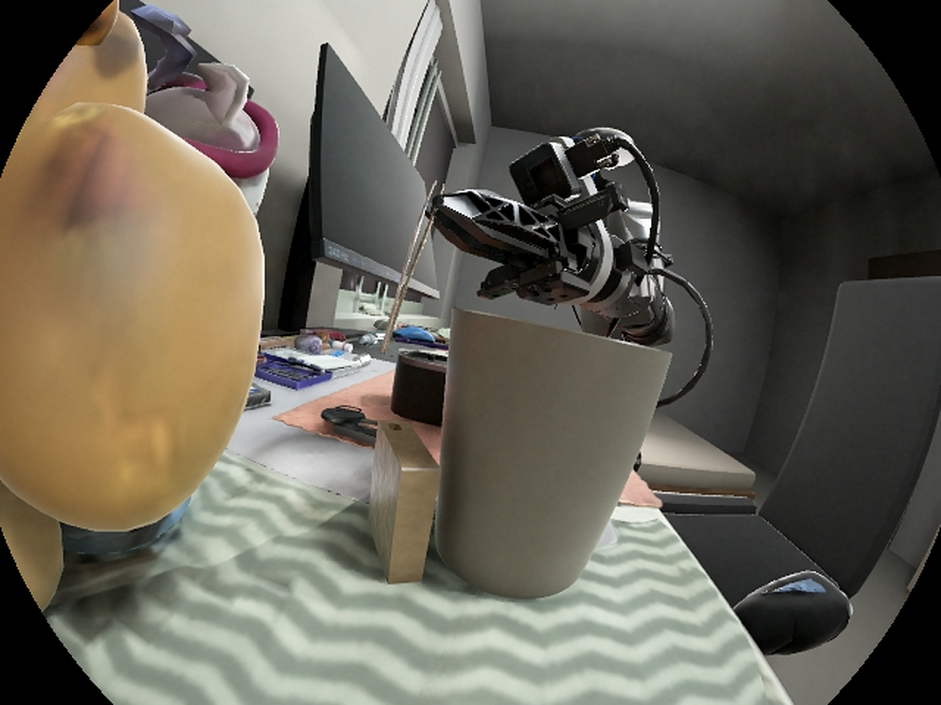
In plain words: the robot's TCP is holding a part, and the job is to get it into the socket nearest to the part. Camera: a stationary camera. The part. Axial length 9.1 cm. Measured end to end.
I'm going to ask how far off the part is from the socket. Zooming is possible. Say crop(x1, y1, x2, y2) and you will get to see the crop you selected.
crop(250, 250, 440, 440)
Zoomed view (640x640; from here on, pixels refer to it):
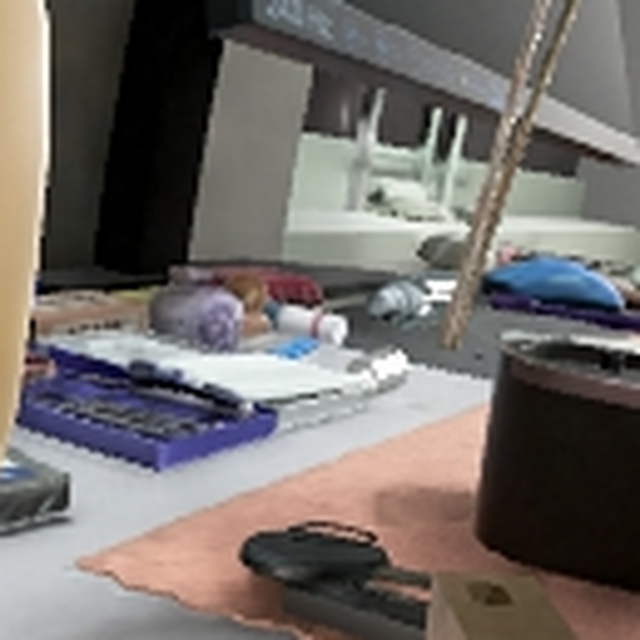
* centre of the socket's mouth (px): [488, 593]
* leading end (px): [446, 349]
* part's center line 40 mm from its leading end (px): [536, 62]
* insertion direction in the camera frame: [-0.19, 0.98, 0.11]
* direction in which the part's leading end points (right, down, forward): [-0.22, 0.95, -0.23]
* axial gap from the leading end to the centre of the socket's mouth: 28.6 mm
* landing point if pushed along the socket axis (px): [416, 568]
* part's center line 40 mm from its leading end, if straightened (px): [505, 26]
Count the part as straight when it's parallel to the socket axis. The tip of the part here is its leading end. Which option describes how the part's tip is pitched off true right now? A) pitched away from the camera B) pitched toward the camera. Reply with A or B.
B
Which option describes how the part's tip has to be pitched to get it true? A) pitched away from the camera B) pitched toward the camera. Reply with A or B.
A
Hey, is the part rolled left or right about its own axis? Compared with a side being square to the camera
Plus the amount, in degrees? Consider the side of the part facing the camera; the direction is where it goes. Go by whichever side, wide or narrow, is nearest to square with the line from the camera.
Can't tell exactly from this view: probably between 31.0° left and 15.0° right. I'd look again from closer, or from another side.
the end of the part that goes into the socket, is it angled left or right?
left
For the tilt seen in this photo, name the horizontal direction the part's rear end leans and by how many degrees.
Right, 6.5°
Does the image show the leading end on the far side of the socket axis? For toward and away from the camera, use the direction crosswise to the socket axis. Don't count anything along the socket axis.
yes
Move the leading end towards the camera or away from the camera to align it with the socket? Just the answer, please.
towards
